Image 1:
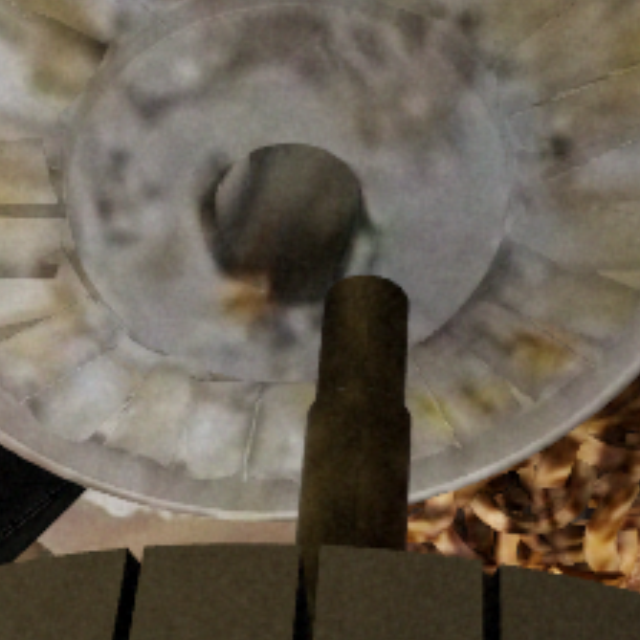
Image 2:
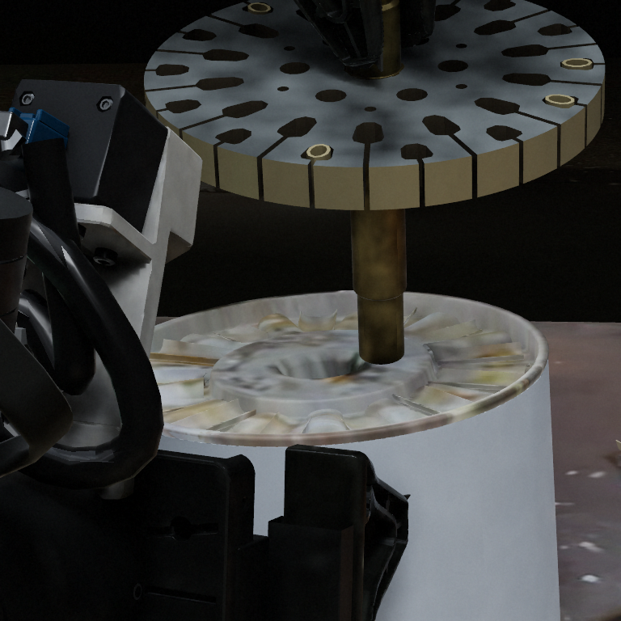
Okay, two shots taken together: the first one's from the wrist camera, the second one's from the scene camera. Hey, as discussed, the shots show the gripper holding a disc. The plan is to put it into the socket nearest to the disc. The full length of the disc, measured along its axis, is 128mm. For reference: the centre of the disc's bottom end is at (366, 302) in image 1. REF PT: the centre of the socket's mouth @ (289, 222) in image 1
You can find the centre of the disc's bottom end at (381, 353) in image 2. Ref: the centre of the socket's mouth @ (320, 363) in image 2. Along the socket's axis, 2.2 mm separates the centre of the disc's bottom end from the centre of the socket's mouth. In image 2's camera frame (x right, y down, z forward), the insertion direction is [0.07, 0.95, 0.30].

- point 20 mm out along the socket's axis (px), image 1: (295, 312)
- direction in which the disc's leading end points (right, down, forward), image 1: [0.07, -0.88, 0.47]
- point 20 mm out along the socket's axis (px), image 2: (315, 297)
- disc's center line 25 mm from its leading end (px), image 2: (379, 277)
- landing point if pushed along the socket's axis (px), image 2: (382, 360)
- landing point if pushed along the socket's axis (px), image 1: (365, 293)
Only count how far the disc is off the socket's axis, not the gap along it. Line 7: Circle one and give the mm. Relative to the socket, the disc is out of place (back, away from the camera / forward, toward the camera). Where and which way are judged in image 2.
Forward, toward the camera, 1.5 mm
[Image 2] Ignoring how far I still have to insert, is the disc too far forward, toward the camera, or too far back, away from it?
It's too far forward.
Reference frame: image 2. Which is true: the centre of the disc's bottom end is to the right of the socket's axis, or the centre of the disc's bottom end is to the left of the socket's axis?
right
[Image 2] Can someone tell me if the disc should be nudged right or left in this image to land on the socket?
It should be nudged left.
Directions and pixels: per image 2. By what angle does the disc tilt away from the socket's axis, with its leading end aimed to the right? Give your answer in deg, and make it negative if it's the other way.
-2
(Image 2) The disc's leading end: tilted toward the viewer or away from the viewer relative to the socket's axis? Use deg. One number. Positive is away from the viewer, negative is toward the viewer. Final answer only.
+12
